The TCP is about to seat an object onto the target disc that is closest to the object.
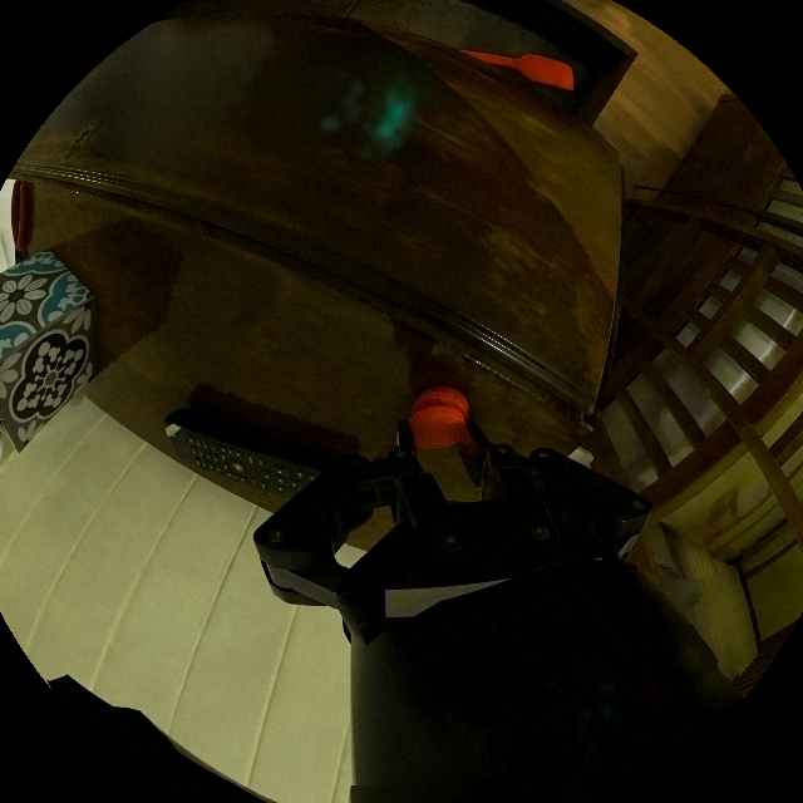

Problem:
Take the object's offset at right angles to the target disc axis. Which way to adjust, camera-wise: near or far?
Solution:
Far.
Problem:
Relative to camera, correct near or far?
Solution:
Far
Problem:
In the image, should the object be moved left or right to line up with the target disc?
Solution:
Right
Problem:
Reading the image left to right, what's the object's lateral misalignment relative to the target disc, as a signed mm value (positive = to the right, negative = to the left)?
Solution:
-1.5 mm
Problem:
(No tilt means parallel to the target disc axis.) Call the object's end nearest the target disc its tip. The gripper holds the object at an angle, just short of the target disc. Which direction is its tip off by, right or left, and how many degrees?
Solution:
Left, 9 degrees
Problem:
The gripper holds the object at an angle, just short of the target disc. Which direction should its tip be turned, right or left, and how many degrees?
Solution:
Right, 9 degrees
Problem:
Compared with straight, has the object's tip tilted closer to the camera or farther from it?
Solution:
Closer to the camera.
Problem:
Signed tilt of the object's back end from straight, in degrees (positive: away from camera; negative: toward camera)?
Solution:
+14°
